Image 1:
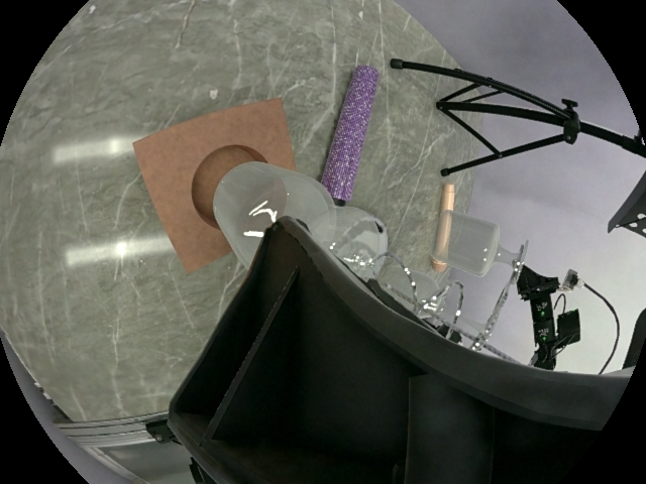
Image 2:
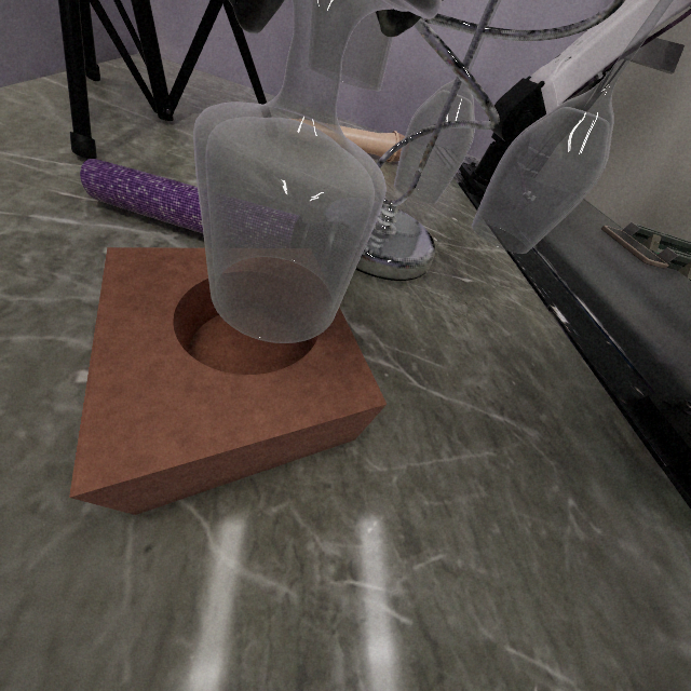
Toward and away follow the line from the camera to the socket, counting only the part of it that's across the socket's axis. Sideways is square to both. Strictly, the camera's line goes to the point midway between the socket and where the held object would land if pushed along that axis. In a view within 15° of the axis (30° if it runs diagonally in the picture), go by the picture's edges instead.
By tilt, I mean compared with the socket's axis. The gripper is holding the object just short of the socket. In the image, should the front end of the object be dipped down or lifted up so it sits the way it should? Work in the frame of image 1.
down
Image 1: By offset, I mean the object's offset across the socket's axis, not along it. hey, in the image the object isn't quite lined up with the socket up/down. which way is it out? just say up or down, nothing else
down
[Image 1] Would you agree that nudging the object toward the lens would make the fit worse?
No
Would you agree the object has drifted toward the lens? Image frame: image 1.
No
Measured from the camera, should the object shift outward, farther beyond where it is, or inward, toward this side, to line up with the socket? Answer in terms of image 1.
Inward
